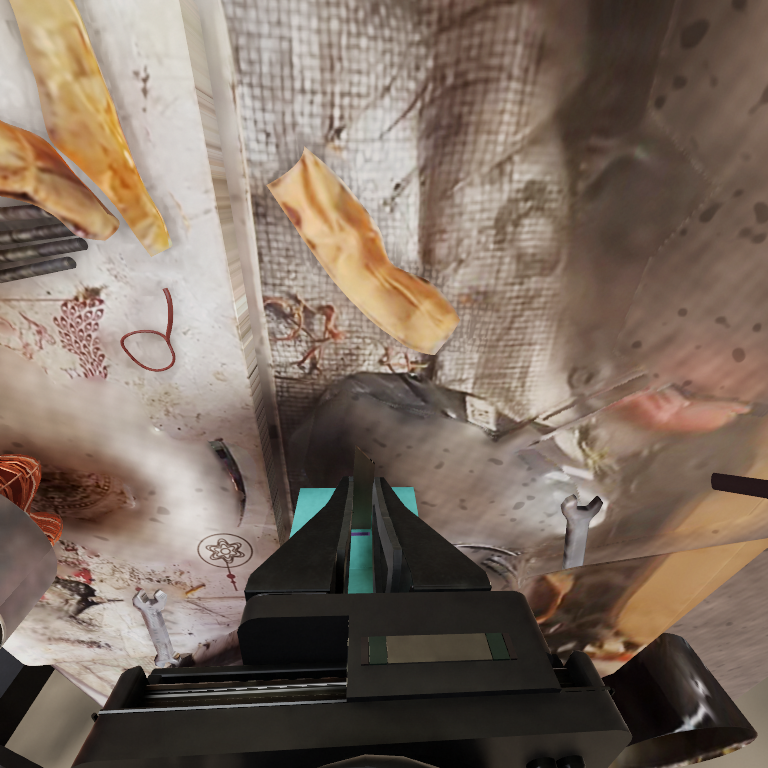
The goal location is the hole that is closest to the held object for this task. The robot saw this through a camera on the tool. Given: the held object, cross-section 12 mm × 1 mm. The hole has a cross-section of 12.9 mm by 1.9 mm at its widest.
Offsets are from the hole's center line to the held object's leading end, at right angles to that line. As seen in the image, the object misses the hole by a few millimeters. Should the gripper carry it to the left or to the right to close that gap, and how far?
To the left, 1.8 mm
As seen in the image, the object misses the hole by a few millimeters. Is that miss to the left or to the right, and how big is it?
To the right, 1.8 mm
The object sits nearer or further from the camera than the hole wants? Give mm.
Further, 2.5 mm.
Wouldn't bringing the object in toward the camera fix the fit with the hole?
Yes
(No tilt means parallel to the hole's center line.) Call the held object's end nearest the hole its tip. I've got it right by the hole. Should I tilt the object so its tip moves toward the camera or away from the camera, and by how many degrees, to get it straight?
Tip toward the camera, 5°
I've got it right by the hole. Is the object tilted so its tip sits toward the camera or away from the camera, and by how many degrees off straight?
Tip away from the camera, 5°
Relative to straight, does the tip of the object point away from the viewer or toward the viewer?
away
